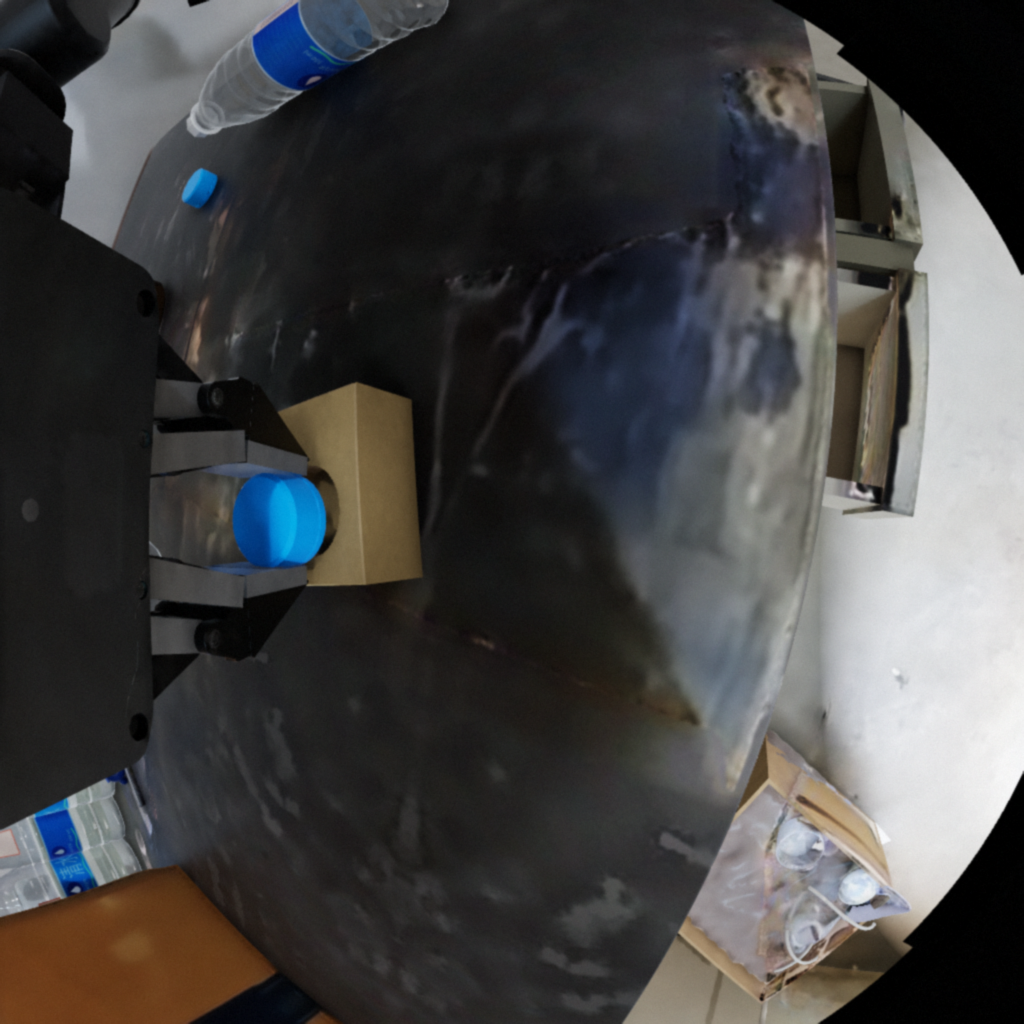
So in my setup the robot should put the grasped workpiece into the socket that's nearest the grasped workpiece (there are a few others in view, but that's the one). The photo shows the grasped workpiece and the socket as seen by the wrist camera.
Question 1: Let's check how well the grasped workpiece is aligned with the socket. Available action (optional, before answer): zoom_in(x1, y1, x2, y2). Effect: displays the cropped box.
zoom_in(170, 420, 390, 640)
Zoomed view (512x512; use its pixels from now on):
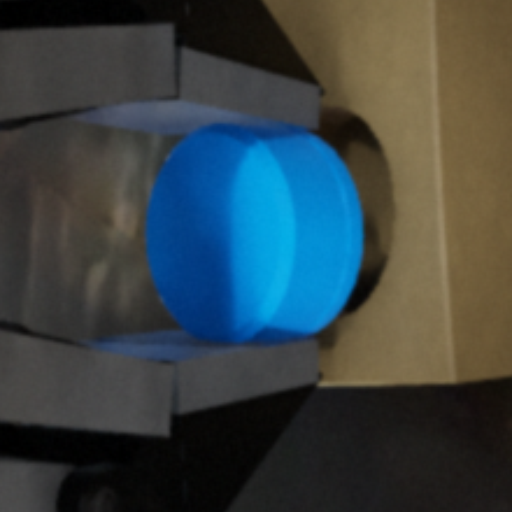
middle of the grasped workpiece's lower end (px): (285, 233)
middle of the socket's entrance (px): (322, 213)
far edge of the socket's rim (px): (259, 212)
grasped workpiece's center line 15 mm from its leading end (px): (211, 234)
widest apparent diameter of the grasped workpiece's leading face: 209 px
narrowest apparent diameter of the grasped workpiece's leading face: 149 px
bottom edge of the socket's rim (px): (321, 321)
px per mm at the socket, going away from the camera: 4.3
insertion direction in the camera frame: [0.45, 0.02, 0.89]
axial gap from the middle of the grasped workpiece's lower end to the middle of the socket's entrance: 6.9 mm
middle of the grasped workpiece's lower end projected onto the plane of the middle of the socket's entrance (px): (322, 234)
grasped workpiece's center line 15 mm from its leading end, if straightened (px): (201, 232)
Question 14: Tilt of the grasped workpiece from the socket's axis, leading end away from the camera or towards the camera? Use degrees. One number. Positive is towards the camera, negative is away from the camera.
-9
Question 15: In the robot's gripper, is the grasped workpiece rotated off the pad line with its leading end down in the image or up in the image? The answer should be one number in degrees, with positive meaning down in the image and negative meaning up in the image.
-1
